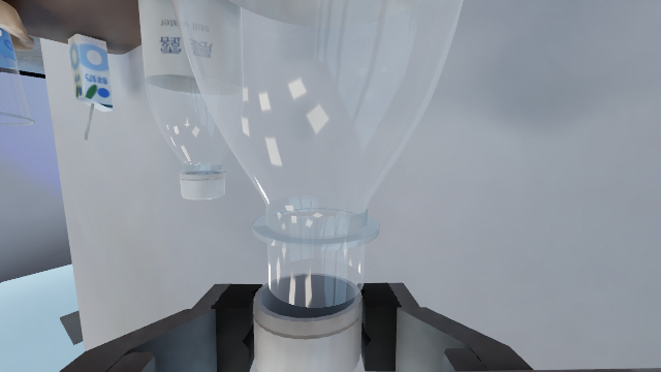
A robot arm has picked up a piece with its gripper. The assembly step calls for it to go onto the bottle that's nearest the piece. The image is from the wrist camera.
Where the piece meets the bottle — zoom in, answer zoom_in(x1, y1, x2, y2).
zoom_in(200, 122, 450, 372)
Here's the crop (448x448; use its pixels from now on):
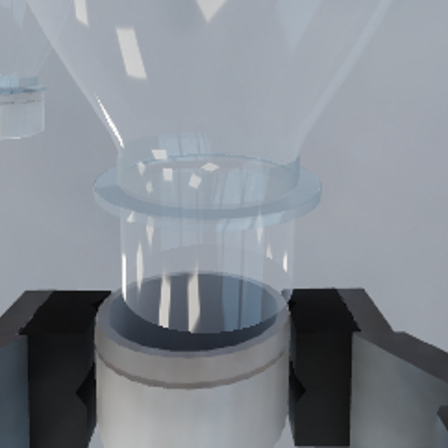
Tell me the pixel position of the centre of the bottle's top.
x=209, y=190
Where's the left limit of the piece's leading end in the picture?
x=97, y=307
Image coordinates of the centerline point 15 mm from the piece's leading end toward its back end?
x=193, y=395
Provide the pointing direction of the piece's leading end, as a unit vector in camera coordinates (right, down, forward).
[0.01, -1.00, -0.03]
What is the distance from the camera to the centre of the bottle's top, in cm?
7.0 cm
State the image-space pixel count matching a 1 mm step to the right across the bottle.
6.7
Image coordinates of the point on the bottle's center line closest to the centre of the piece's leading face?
x=207, y=316
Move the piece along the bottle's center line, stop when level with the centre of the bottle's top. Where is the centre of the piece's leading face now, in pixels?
x=195, y=184
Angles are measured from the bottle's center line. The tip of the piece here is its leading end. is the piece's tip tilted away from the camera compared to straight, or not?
yes
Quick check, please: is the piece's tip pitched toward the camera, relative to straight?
No
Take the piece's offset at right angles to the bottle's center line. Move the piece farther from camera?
No
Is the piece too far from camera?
Yes
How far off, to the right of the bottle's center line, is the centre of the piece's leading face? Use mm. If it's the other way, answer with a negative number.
-2
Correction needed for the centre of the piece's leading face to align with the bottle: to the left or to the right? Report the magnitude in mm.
right, 2 mm
